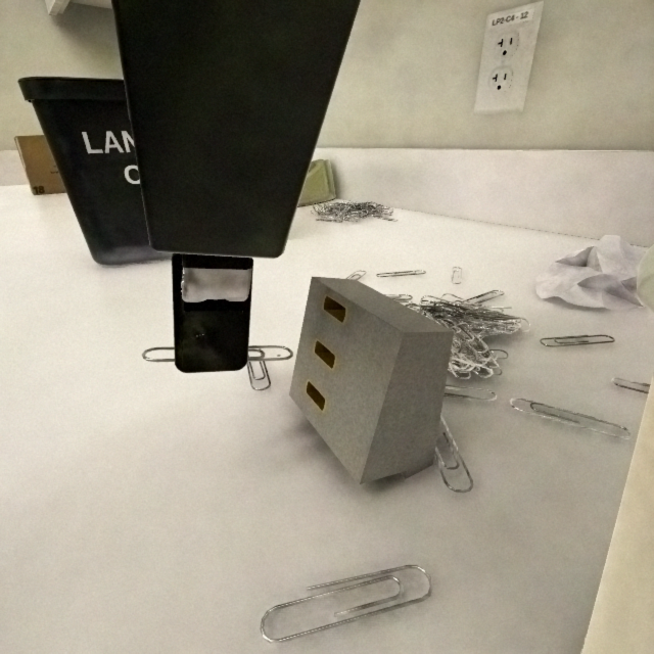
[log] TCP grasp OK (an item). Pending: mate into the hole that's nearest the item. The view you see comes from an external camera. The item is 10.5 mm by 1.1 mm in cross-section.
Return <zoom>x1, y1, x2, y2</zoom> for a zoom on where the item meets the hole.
<zoom>240, 270, 380, 410</zoom>
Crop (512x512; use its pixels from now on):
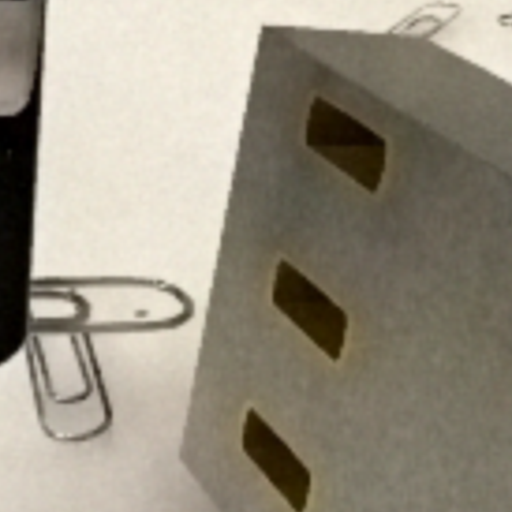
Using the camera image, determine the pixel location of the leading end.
(193, 302)
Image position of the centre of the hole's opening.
(308, 307)
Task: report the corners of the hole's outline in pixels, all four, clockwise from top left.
(280, 254), (349, 315), (338, 365), (270, 300)
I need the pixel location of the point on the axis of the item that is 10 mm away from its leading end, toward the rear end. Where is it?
(92, 304)
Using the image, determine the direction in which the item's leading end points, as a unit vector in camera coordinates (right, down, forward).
[0.94, 0.00, 0.35]
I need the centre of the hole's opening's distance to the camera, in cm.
14.7 cm
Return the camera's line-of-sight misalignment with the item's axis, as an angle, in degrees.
75
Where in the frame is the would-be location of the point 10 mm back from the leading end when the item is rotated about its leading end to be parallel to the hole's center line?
(98, 307)
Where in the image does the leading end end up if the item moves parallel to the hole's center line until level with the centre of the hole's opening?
(330, 295)
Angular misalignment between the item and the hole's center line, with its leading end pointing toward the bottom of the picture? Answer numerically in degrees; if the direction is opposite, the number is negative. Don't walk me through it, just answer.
+2
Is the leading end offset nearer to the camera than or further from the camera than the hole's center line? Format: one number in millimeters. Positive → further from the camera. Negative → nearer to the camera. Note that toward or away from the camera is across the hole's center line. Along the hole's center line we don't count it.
-4.5
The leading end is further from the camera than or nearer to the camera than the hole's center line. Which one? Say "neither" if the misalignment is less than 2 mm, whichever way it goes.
Nearer
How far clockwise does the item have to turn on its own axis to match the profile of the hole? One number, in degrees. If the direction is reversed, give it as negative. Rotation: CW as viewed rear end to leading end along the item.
-1
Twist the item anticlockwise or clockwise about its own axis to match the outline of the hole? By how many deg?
1° anticlockwise
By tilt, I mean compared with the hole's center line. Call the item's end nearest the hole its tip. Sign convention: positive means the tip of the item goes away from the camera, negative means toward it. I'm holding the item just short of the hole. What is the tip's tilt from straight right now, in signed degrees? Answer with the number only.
-12
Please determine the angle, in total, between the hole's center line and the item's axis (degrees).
12
